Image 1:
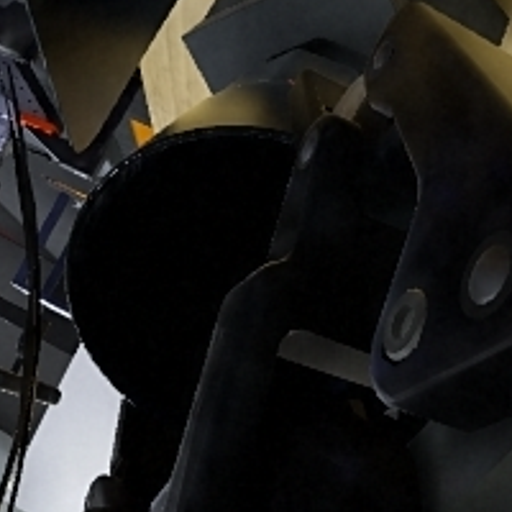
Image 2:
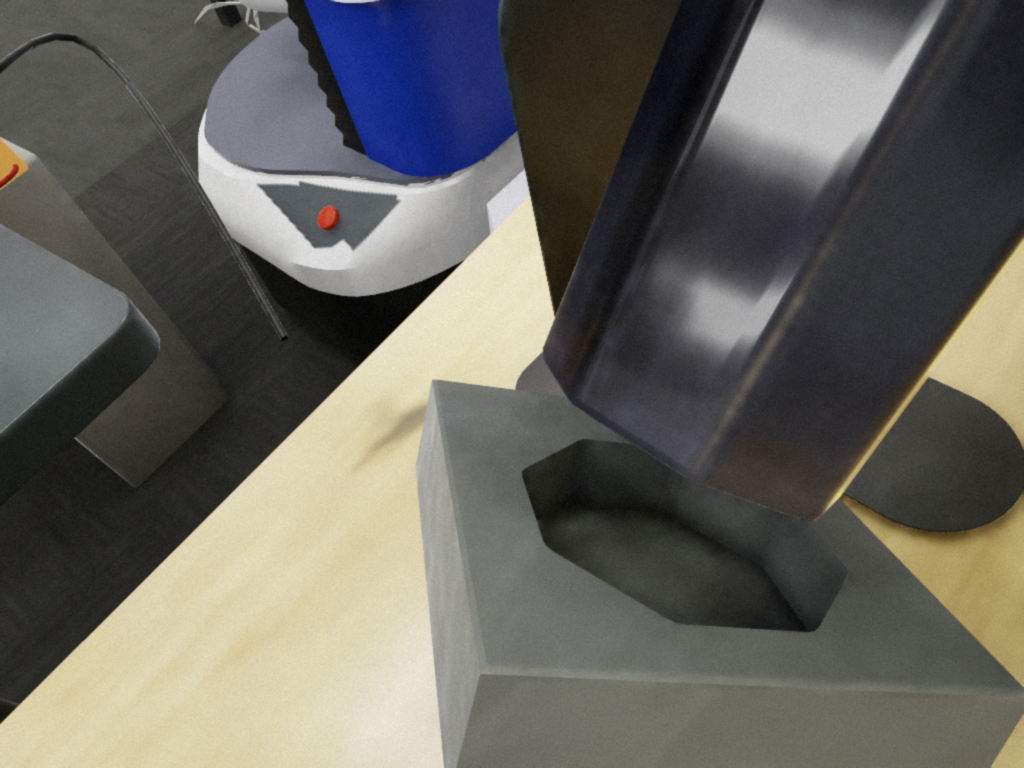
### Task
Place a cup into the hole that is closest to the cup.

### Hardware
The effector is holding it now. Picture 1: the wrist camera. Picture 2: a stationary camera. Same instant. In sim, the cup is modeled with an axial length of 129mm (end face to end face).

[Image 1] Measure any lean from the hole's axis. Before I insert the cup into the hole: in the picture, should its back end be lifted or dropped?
Dropped
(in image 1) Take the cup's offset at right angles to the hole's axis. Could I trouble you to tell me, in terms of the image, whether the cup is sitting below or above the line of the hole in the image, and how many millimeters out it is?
Above, 1.2 mm
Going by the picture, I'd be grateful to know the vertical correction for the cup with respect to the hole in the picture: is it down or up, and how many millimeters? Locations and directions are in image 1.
Down, 1.2 mm
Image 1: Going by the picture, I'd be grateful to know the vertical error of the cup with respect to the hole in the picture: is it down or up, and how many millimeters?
Up, 1.2 mm
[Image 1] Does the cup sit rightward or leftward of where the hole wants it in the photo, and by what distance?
Leftward, 4.4 mm
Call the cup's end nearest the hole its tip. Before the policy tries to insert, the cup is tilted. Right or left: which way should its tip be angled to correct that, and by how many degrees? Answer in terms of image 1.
Right, 10 degrees
